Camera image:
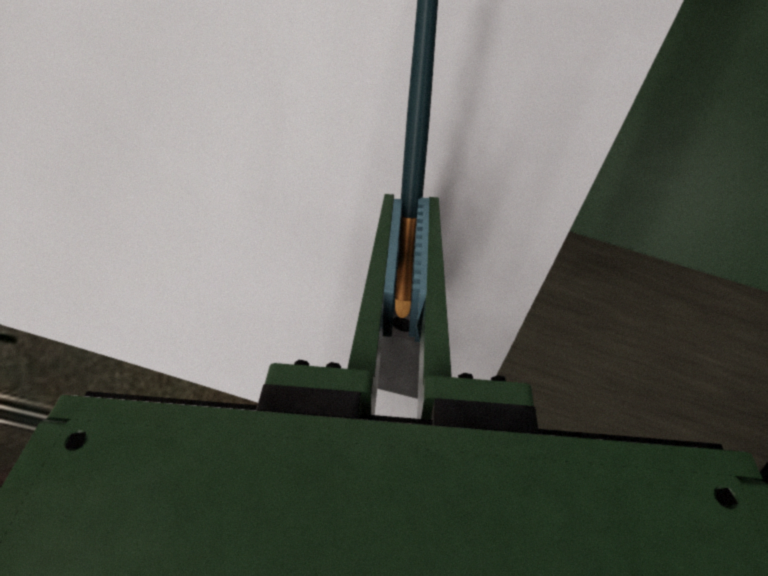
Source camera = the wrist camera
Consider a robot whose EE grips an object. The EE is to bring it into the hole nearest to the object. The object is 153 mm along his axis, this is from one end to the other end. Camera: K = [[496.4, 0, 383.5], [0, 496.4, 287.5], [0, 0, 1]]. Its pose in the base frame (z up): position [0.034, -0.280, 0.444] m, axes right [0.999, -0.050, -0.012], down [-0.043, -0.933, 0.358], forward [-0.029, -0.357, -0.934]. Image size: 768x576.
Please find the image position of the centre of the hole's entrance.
(402, 324)
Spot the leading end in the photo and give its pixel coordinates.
(401, 318)
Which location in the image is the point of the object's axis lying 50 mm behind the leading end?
(411, 197)
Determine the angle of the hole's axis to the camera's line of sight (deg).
52.7°
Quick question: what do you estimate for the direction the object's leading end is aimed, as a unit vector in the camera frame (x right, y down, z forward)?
[-0.06, 0.90, 0.44]
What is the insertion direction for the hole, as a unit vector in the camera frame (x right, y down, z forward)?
[-0.26, 0.79, 0.56]
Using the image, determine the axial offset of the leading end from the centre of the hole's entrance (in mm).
4.9 mm
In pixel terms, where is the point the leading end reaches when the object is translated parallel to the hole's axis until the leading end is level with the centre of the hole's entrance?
(398, 326)
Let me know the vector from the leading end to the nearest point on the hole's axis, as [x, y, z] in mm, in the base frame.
[1.6, 0.0, -2.3]
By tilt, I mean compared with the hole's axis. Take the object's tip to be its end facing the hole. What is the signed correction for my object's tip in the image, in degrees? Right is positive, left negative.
-13.5°
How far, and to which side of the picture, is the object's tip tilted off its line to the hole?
13.5° to the right
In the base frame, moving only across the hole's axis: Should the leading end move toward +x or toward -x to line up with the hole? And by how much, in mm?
+x, 1.6 mm
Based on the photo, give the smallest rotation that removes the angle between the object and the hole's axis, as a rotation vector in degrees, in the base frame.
[9, 0, -12]
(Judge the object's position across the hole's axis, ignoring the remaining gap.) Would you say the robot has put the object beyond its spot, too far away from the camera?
No
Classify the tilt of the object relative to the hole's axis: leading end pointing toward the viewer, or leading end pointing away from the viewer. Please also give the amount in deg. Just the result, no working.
toward, 6.6°
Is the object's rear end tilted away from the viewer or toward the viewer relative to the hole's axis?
away
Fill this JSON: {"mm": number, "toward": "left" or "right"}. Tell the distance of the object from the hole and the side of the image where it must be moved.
{"mm": 1.1, "toward": "right"}
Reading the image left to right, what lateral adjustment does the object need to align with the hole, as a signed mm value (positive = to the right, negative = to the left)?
+1.1 mm
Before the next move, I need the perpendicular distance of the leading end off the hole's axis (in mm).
2.8 mm
